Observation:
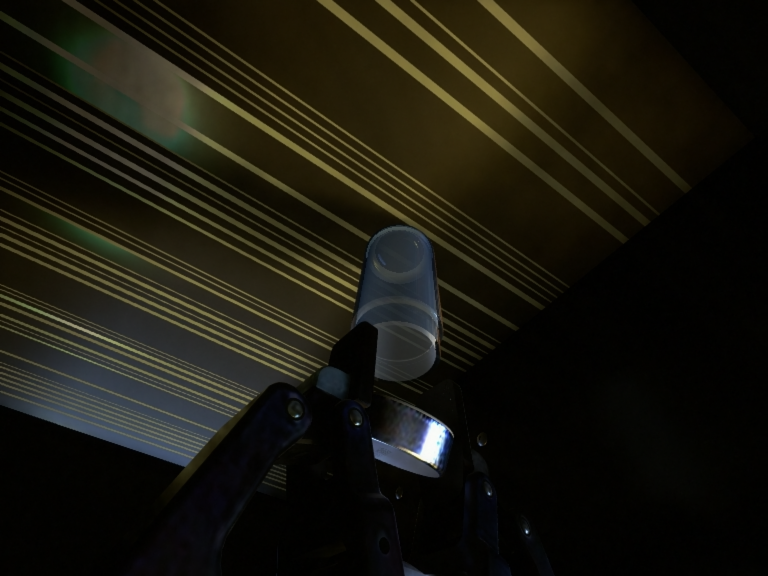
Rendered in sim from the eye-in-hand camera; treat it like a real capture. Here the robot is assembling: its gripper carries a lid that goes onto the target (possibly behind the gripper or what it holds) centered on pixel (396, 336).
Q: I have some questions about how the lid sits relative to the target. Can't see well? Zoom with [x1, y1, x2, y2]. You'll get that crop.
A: [260, 260, 550, 550]
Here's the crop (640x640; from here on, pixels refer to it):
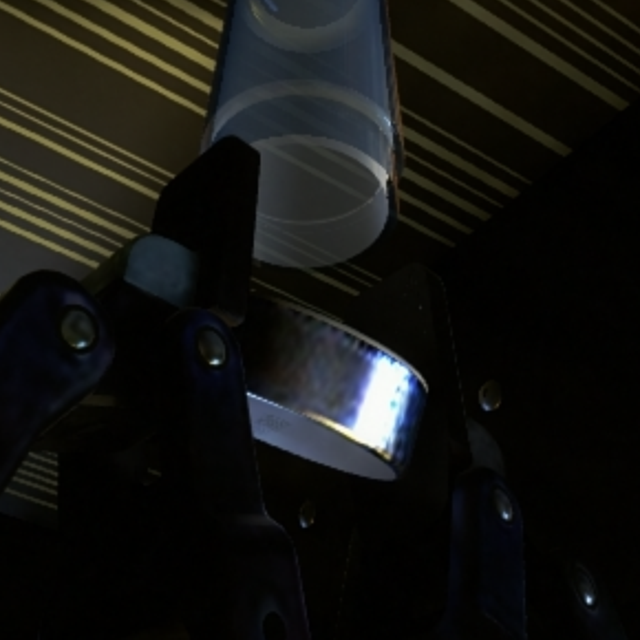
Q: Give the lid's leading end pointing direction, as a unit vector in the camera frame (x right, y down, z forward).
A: [0.36, -0.79, 0.50]
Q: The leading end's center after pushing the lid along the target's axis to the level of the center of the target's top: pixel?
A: (303, 168)
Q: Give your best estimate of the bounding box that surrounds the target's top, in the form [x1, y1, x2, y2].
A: [202, 89, 401, 236]
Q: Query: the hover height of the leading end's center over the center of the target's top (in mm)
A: 42.2 mm
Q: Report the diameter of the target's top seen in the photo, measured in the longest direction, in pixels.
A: 199 px
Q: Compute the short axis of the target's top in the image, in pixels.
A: 146 px
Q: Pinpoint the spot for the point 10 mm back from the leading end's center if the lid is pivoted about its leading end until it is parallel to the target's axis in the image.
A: (296, 398)
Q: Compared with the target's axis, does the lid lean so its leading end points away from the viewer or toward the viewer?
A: toward
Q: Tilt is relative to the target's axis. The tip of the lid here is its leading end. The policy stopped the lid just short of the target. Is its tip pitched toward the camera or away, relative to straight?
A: Its tip is pitched toward the camera.
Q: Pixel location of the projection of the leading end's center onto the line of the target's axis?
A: (295, 342)
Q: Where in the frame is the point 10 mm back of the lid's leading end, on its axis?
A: (276, 402)
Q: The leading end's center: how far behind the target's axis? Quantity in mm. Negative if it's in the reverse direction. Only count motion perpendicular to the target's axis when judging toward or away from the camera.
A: 0.0
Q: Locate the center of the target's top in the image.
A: (301, 168)
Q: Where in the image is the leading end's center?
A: (297, 342)
